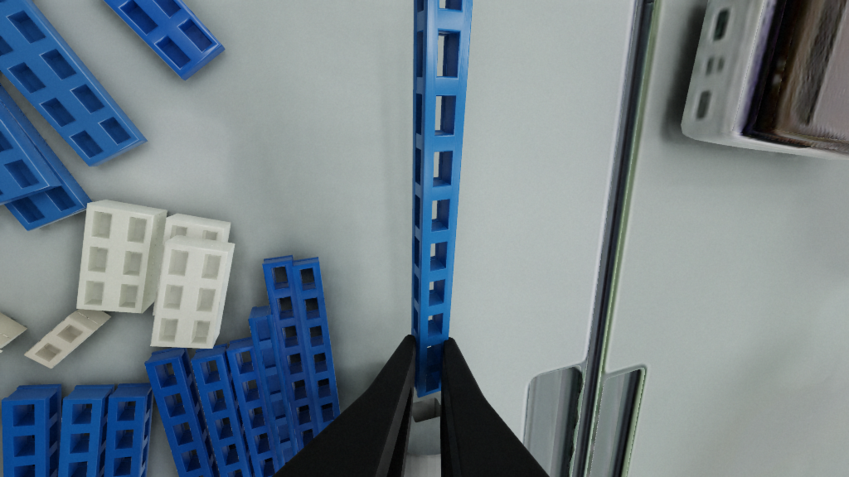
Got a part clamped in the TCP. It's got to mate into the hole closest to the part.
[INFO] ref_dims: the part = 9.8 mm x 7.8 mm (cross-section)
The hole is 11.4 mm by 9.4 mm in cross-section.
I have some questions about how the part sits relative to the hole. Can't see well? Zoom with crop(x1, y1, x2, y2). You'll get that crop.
crop(350, 270, 540, 460)
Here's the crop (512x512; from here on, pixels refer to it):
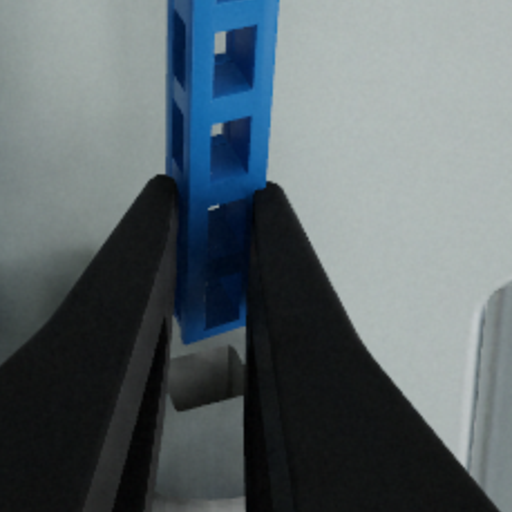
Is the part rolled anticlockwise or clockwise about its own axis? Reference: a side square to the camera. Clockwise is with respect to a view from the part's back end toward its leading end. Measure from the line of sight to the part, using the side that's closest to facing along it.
anticlockwise
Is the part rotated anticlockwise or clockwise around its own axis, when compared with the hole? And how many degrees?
1.7° anticlockwise
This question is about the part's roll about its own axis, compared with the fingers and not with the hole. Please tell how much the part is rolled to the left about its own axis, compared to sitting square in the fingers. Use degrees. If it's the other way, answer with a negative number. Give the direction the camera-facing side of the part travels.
-24.9
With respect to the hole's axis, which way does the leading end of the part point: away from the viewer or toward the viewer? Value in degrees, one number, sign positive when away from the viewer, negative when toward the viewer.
12.8
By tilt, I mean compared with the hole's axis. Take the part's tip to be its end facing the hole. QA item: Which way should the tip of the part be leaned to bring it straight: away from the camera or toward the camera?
The tip should be leaned 12.8° toward the camera.
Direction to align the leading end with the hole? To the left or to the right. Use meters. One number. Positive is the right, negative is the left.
-0.0003
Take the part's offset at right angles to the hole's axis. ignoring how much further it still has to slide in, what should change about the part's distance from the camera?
make it farther
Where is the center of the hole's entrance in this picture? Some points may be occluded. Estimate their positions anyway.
(205, 376)
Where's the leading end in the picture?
(210, 310)
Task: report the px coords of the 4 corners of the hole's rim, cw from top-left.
(154, 362), (232, 343), (259, 391), (176, 413)
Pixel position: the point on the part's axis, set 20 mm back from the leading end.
(214, 190)
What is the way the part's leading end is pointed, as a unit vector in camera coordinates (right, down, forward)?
[-0.02, 0.90, 0.44]
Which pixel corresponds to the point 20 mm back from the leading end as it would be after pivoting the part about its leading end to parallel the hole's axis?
(213, 167)
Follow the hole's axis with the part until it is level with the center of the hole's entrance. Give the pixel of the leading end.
(207, 393)
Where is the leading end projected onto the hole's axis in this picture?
(207, 295)
